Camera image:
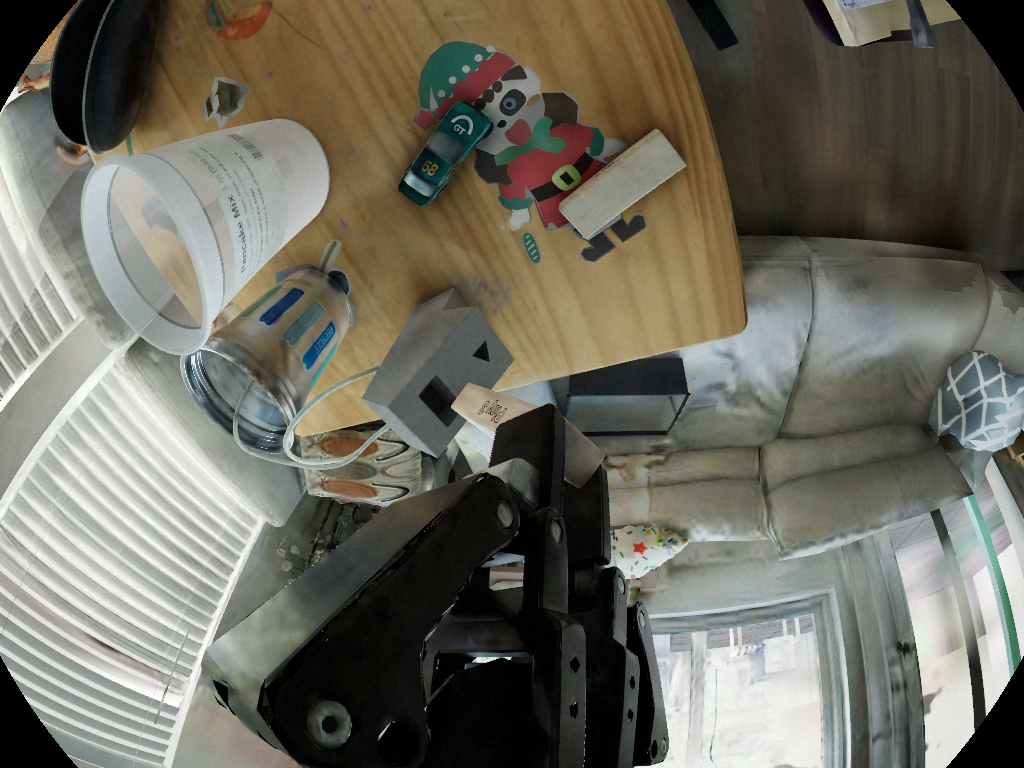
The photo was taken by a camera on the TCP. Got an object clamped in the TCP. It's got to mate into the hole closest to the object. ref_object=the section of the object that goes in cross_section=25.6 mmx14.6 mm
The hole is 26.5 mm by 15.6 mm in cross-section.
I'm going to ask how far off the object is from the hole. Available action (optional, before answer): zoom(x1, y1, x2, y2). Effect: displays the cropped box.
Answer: zoom(390, 280, 680, 570)
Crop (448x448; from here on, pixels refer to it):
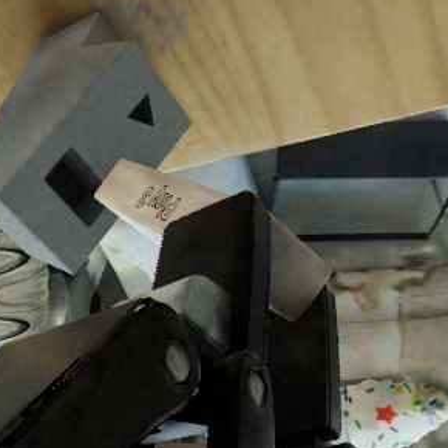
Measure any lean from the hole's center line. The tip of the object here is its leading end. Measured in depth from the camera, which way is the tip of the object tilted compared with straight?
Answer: Away from the camera
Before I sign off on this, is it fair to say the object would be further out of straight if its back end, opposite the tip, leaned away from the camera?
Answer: No
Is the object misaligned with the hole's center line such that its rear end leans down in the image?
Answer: yes
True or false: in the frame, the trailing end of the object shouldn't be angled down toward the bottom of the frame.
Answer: True
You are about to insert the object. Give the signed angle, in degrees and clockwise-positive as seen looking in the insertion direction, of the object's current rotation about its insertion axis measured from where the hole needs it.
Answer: -8°
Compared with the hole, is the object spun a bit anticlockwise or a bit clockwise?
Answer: anticlockwise
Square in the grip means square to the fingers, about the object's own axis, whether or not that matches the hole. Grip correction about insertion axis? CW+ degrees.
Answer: +7°
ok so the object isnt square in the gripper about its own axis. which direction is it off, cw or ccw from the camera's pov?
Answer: ccw
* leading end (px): [136, 200]
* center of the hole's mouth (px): [80, 188]
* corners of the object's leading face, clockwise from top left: [120, 156], [178, 204], [152, 241], [92, 195]
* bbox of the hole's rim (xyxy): [43, 145, 114, 228]
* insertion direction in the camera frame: [-0.66, -0.08, 0.75]
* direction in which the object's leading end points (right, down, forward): [-0.46, -0.13, 0.88]
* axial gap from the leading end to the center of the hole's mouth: 33.8 mm
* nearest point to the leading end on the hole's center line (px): [137, 200]
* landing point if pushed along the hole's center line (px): [79, 188]
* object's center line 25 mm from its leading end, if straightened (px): [190, 211]
